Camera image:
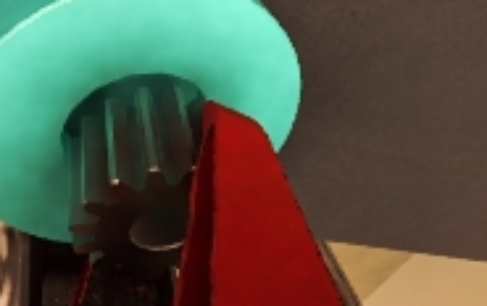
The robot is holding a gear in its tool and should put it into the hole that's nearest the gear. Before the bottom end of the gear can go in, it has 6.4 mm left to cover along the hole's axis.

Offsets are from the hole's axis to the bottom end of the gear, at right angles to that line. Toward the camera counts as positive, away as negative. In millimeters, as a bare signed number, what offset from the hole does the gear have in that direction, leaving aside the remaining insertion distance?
2
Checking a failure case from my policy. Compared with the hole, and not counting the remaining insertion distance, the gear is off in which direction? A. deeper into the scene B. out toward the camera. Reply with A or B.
B
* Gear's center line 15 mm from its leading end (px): (158, 191)
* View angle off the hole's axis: 47°
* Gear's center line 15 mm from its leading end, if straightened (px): (165, 189)
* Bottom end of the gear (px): (151, 144)
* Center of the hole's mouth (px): (139, 135)
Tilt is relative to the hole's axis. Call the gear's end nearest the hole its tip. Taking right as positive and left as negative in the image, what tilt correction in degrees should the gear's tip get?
-7°
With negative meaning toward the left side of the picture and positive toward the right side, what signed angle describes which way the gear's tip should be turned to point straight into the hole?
-7°
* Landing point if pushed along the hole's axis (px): (145, 128)
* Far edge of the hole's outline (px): (154, 183)
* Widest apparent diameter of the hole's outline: 158 px
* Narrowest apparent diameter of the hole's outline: 110 px
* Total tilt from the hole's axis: 7°
